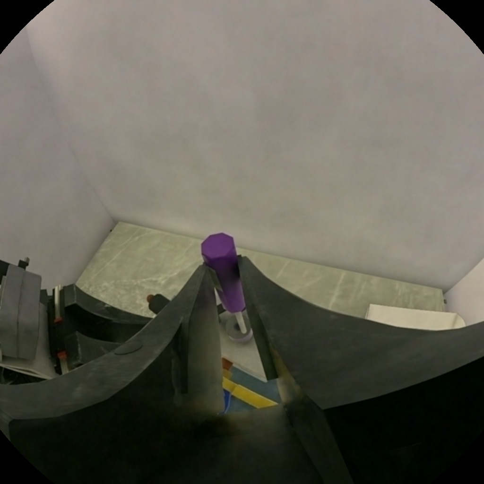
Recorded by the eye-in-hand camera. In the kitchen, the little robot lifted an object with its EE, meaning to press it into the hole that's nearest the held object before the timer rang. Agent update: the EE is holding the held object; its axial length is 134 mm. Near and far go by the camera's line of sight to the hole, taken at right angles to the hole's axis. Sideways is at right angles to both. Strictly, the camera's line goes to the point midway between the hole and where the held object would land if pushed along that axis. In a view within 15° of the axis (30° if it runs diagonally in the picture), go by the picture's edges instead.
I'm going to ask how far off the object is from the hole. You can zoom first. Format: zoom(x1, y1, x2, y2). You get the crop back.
zoom(190, 300, 290, 400)
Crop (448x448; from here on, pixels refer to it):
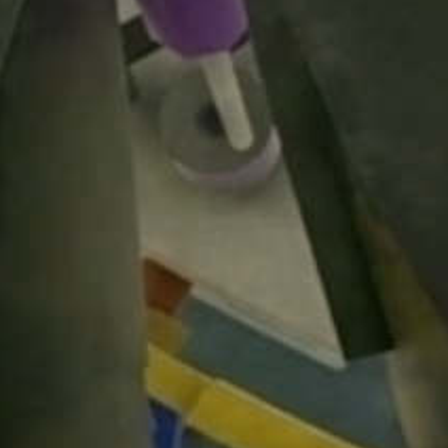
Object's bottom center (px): [243, 144]
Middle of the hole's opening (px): [215, 118]
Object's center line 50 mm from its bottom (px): [215, 59]
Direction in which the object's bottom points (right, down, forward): [0.11, 0.67, 0.73]
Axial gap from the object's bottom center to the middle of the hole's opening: 8 mm
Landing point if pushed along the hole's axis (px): [246, 153]
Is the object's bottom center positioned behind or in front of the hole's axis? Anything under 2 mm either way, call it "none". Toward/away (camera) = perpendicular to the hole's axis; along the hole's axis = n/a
In front
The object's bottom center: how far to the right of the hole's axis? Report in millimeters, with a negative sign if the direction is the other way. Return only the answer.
4
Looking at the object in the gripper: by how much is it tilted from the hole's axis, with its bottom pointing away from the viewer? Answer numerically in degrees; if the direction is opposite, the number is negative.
-3.4
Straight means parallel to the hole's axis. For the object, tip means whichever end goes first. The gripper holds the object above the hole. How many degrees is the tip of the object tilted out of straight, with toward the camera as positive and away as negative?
+3.4°
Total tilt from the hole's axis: 3.5°
